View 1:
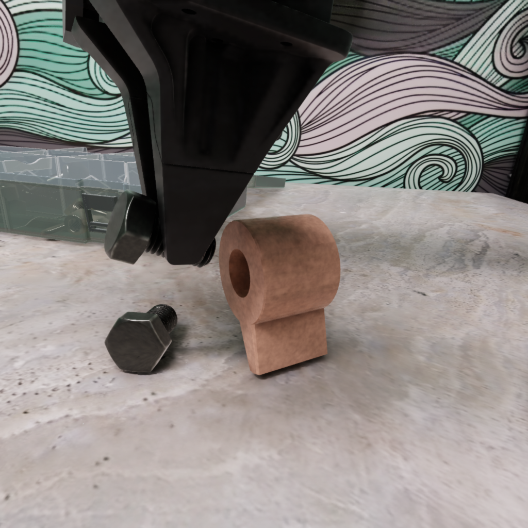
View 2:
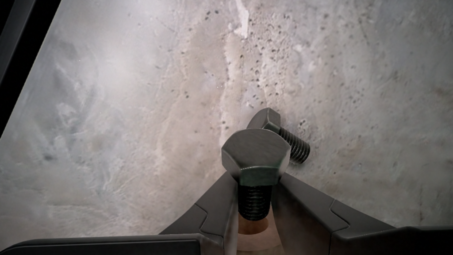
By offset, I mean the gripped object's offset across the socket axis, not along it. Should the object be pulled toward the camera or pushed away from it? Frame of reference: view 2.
pushed
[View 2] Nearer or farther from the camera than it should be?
nearer
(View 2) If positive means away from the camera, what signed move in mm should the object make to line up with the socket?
+10.0 mm
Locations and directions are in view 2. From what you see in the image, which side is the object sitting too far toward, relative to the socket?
The right
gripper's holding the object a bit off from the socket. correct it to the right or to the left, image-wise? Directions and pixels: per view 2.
to the left
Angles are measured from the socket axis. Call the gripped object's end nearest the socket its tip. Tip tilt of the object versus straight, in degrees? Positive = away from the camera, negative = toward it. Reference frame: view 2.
+23°
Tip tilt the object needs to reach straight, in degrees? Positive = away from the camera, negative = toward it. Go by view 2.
-23°
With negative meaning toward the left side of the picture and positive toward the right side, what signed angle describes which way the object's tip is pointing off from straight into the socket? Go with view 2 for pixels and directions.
-2°
